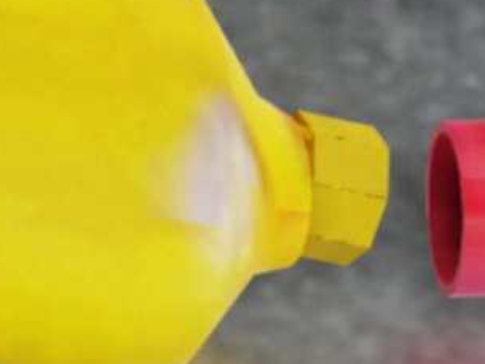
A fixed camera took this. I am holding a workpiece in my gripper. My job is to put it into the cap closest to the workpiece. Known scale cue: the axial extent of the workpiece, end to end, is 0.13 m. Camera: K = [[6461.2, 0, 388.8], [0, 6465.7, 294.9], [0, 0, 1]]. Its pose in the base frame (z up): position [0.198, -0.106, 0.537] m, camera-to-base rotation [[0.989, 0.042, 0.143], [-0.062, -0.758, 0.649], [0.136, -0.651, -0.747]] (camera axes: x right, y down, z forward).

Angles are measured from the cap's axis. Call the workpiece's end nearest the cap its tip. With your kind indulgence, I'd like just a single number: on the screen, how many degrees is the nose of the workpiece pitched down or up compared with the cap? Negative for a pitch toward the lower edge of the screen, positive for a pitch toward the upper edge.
-12°

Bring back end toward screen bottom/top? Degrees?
Toward screen bottom, 12°

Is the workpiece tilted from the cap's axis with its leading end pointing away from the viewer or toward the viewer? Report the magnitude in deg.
13 deg away

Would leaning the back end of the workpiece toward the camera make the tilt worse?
Yes

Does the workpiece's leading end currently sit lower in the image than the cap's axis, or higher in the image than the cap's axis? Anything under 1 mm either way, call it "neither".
higher

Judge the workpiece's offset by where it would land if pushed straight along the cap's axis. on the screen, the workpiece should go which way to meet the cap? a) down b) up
a

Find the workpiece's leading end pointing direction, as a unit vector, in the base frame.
[0.95, 0.06, -0.29]

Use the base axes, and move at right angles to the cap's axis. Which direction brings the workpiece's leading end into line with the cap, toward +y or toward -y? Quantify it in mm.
2 mm -y

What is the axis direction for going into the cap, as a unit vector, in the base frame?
[1.00, 0.08, 0.01]

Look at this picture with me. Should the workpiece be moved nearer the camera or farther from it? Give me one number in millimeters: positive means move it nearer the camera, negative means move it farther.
+2 mm

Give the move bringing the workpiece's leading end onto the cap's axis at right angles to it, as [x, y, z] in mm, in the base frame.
[0.2, -2.2, 0.1]
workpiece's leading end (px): [360, 196]
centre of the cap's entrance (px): [446, 209]
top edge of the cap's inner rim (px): [445, 131]
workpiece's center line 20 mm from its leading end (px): [192, 160]
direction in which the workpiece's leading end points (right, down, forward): [0.90, 0.18, 0.40]
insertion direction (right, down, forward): [0.98, -0.03, 0.19]
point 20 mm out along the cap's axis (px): [265, 213]
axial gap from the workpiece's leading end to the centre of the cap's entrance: 9 mm
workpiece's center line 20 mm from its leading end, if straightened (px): [178, 200]
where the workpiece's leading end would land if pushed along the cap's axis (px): [443, 194]
